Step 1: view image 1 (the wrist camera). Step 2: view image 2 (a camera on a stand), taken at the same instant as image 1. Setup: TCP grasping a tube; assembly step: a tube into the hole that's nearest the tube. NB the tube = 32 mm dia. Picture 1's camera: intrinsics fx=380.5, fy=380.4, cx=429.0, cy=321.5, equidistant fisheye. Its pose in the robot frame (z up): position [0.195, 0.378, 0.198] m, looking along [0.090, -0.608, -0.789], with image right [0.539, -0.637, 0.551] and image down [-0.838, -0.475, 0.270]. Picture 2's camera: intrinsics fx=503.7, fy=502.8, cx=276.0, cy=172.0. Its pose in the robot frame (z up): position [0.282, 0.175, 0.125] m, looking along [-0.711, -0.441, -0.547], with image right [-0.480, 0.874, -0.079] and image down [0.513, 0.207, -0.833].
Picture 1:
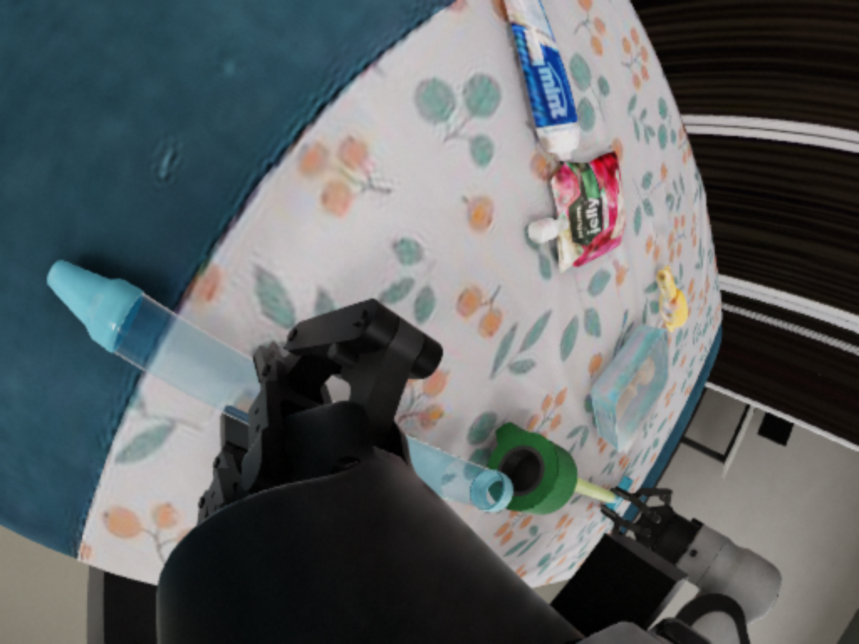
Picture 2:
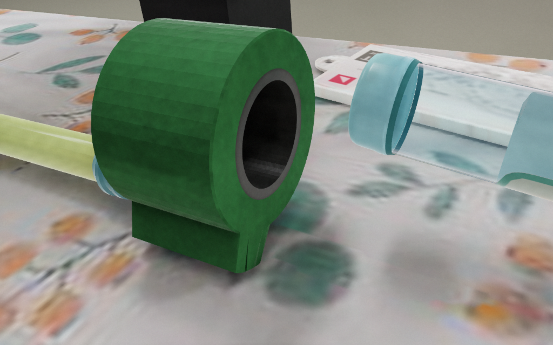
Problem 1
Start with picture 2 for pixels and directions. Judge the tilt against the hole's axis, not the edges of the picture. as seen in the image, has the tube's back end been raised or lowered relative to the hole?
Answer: it's been lowered.
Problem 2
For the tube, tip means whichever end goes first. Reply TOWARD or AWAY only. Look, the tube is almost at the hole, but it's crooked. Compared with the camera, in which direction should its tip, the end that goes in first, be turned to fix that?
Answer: AWAY
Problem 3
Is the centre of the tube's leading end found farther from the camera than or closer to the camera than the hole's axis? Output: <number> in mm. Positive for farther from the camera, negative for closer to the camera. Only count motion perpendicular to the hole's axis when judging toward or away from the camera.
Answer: 14.9
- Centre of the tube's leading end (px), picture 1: x=497, y=493
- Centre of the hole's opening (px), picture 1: x=520, y=470
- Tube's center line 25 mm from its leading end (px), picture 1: x=477, y=486
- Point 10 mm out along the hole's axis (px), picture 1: x=514, y=468
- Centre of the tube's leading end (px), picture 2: x=364, y=98
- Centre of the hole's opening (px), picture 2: x=271, y=135
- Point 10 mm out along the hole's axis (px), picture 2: x=299, y=140
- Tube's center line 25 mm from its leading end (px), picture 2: x=439, y=117
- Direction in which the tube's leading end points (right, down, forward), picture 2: [-0.88, -0.30, 0.37]
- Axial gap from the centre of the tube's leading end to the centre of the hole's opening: 23.8 mm
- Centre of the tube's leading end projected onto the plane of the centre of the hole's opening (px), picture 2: x=299, y=88
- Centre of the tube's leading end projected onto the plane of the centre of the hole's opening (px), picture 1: x=512, y=496
